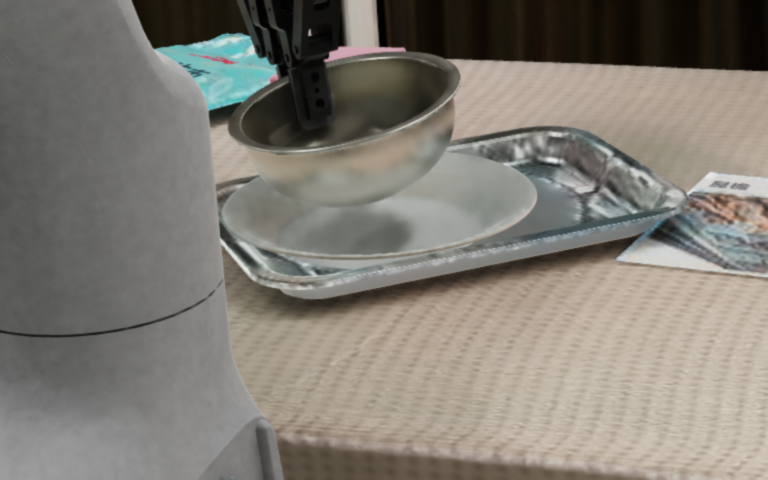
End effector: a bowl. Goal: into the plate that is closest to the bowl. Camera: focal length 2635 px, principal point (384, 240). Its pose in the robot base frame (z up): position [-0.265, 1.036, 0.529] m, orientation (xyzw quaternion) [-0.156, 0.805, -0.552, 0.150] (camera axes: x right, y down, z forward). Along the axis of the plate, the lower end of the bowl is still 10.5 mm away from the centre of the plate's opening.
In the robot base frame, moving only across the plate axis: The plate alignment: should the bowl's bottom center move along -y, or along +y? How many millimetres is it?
-y, 1.1 mm

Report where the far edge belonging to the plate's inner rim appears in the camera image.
(373, 153)

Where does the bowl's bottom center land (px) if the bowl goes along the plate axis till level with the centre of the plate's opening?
(365, 199)

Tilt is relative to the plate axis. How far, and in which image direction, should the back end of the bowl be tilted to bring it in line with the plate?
9° to the right

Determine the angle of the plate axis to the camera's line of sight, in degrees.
71°

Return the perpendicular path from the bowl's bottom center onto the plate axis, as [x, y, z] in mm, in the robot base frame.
[-7.4, -1.1, 0.0]

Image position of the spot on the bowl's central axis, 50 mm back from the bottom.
(344, 104)

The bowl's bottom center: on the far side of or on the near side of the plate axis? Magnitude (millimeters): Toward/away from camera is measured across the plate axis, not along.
Far side, 2.3 mm

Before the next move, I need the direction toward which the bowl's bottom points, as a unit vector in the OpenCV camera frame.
[0.22, 0.89, 0.41]

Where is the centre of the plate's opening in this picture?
(377, 200)

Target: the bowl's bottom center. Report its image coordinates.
(364, 182)

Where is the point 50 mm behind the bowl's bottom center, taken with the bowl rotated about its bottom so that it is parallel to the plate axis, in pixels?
(357, 100)

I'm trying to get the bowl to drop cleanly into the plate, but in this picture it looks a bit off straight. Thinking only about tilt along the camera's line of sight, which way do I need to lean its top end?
Away from the camera

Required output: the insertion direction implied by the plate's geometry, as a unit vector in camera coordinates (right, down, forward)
[0.07, 0.94, 0.34]

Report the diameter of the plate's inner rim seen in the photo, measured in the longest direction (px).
298 px

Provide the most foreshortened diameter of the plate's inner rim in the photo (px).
100 px

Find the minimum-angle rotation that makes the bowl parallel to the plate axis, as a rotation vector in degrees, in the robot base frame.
[8, -6, 0]

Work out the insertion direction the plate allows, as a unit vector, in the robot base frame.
[0.00, 0.00, -1.00]
